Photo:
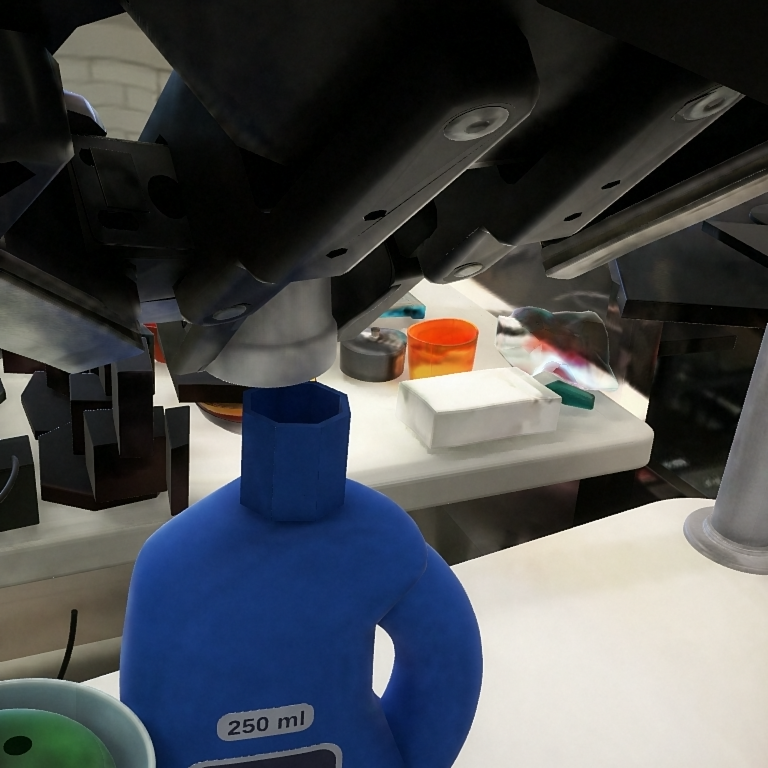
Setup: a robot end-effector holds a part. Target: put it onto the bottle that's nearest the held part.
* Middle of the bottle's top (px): (296,402)
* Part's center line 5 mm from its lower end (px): (266,328)
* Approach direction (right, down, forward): [-0.09, 0.91, 0.42]
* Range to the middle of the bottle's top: 16.5 cm
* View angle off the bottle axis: 64°
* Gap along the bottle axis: 5.5 mm
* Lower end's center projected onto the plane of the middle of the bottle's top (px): (265,381)
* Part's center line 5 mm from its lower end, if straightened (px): (267,327)
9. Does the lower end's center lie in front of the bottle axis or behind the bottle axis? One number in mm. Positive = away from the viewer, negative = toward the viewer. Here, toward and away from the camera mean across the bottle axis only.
8.5
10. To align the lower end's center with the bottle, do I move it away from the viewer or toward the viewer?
Toward
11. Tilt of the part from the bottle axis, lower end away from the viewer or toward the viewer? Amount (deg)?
Away, 5°
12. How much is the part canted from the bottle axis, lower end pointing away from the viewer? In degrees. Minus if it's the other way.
5
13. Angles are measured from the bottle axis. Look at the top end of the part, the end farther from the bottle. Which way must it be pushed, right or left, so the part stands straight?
Right
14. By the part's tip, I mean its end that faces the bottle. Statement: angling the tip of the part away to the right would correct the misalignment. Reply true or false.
false
